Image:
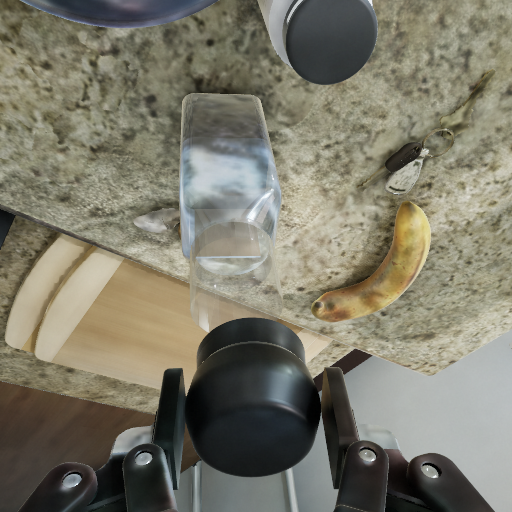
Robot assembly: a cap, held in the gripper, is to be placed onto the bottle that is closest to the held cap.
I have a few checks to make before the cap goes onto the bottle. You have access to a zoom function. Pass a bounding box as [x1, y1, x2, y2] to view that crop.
[130, 212, 430, 512]
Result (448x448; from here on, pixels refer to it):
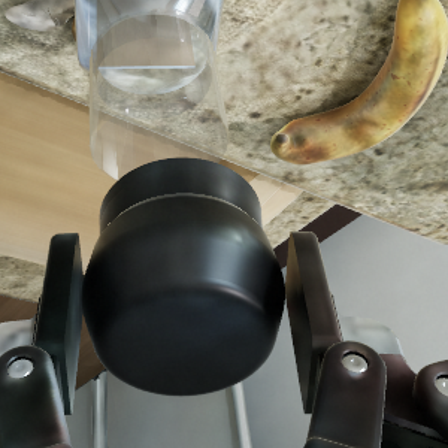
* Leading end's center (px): [180, 219]
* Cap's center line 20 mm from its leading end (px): [182, 273]
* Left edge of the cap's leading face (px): [99, 224]
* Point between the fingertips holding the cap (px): [183, 251]
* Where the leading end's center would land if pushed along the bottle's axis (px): [174, 156]
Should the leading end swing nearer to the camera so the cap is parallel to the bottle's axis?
Yes
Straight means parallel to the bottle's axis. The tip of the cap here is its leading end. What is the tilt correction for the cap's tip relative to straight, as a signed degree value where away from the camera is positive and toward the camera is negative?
-13°
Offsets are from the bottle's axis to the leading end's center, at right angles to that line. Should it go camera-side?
Yes.
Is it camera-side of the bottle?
No.
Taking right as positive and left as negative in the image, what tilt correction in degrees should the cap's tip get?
-3°
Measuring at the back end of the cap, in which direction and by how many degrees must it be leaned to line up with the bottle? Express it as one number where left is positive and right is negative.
-3°
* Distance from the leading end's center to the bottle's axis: 6.1 mm
